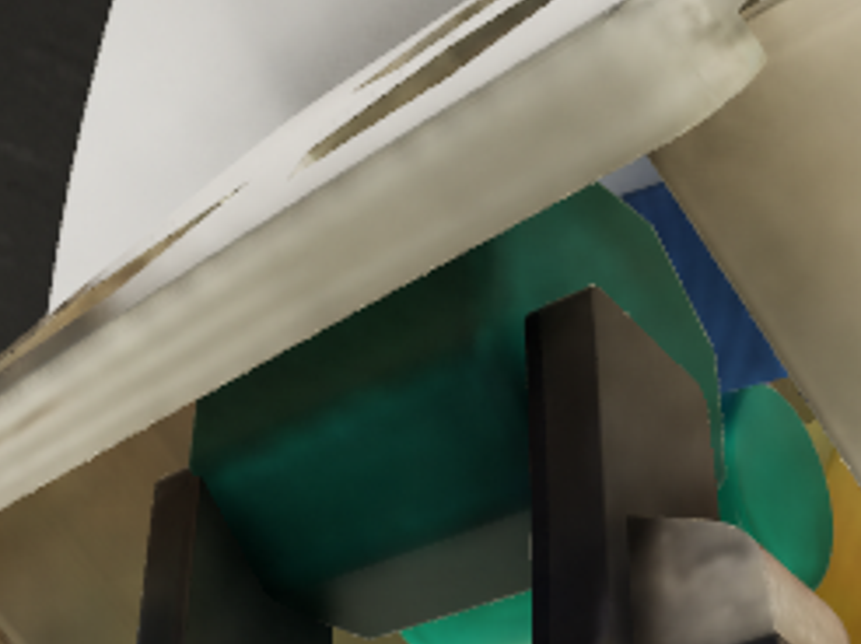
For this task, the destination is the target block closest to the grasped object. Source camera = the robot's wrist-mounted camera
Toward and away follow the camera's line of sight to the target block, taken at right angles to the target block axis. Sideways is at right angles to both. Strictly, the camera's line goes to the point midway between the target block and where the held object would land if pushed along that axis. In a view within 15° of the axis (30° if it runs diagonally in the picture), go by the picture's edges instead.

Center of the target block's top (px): (645, 305)
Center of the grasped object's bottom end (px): (540, 350)
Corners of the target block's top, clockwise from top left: (498, 230), (705, 170), (794, 382), (592, 426)
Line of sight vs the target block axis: 34°
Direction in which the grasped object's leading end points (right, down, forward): [0.48, -0.32, 0.82]
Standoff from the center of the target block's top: 0.0233 m
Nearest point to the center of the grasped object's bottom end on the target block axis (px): (584, 401)
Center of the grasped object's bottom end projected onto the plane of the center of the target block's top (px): (606, 258)
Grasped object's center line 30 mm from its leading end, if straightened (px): (431, 500)
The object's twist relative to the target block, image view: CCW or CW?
CCW
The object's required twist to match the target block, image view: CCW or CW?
CW
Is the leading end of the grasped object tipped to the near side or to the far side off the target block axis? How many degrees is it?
Far side, 6°
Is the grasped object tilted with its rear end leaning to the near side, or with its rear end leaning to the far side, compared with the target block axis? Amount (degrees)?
Near side, 6°
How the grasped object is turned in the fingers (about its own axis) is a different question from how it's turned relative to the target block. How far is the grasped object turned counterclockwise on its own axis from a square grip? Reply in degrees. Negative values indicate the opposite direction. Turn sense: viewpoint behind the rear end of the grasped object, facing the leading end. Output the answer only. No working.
1
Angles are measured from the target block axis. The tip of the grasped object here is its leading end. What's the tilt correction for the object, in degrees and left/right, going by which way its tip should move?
10° left
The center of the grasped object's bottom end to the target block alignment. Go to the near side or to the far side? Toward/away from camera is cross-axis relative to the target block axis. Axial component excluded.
Far side
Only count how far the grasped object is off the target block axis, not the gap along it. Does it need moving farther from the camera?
Yes.
